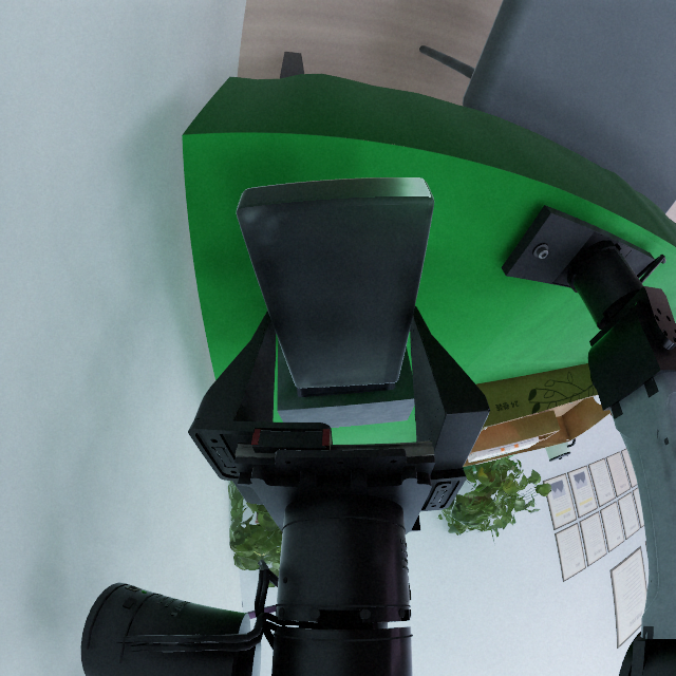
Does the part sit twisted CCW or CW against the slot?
It sits twisted 2° CW.
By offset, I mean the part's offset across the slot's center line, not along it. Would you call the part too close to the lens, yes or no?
Yes
